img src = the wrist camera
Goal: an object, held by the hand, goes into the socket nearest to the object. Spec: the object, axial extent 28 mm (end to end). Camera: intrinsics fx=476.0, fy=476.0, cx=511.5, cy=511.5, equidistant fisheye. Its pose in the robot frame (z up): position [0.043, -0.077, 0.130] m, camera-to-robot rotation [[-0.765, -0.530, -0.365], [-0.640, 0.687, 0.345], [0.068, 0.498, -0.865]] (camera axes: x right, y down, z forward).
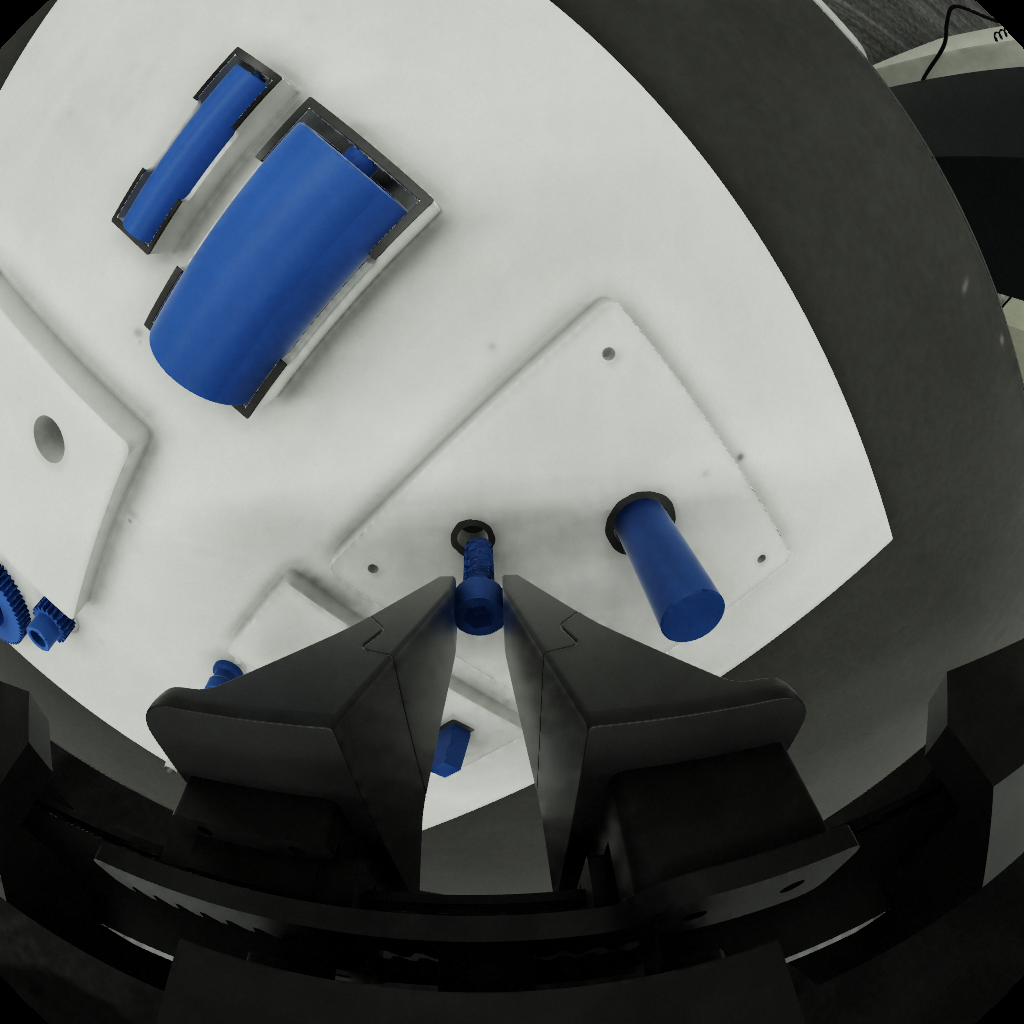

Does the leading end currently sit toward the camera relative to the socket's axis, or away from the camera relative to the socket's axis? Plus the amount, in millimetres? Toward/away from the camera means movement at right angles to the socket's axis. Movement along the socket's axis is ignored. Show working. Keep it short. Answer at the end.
Leading end at (478, 548), socket at (472, 538)
Gap along the axis ≈ 2.0 mm
Pushed straight in, it lands at (478, 544)
Its miss has a component of 6.0 px away from the camera
Scale that way ≈ 2.92 px/mm
Offset = 6.0 / 2.92 = 2.1 mm
Final answer: Away, 2.1 mm
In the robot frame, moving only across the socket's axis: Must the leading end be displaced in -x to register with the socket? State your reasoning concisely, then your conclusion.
Move right ≈ -1.6 mm, along [-0.79, -0.61, 0.00]
Move away from the camera ≈ -2.0 mm, along [-0.61, 0.79, 0.00]
x: -1.6 × -0.79 + -2.0 × -0.61 = 2.5 mm
Final answer: No
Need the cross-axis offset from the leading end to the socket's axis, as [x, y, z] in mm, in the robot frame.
[2.5, -0.6, 0.0]
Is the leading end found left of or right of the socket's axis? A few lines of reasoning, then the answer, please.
Leading end at (478, 548), socket at (472, 538)
Gap along the axis ≈ 2.0 mm
Pushed straight in, it lands at (478, 544)
Its miss has a component of 5.6 px right
Scale that way ≈ 3.5 px/mm
Offset = 5.6 / 3.5 = 1.6 mm
Final answer: Right
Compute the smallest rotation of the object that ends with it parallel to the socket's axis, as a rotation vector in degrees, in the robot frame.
[1, 1, 0]
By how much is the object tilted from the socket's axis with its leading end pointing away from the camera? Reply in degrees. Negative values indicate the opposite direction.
-1
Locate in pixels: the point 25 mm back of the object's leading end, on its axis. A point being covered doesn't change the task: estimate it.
(479, 608)
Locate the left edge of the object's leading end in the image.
(464, 548)
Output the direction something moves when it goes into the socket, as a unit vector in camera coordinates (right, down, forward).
[-0.07, -0.50, 0.86]
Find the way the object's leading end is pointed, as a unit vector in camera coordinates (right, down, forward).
[-0.06, -0.52, 0.85]
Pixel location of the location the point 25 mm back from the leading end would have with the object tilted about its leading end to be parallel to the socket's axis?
(479, 607)
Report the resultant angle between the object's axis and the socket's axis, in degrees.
1°
